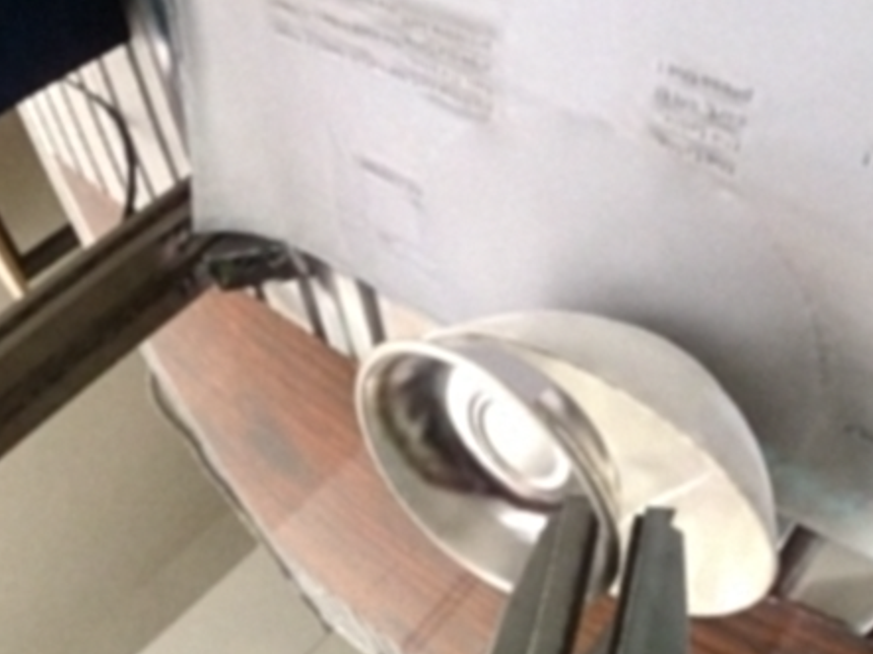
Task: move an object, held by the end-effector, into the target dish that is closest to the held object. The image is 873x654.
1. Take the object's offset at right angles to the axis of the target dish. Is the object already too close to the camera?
Yes
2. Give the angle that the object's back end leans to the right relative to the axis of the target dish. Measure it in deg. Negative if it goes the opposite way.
-6
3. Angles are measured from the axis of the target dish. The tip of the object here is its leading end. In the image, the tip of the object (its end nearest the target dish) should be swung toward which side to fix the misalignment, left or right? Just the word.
left
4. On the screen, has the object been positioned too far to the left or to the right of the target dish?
It has been positioned too far to the left.
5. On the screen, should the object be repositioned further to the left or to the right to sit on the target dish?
It should be repositioned further to the right.
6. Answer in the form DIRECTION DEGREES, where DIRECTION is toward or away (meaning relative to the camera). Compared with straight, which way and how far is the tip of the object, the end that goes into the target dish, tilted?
away 8
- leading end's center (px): (522, 441)
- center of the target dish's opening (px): (571, 492)
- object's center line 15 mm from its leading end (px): (473, 485)
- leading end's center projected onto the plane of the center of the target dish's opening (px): (544, 414)
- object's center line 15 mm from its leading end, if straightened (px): (476, 494)
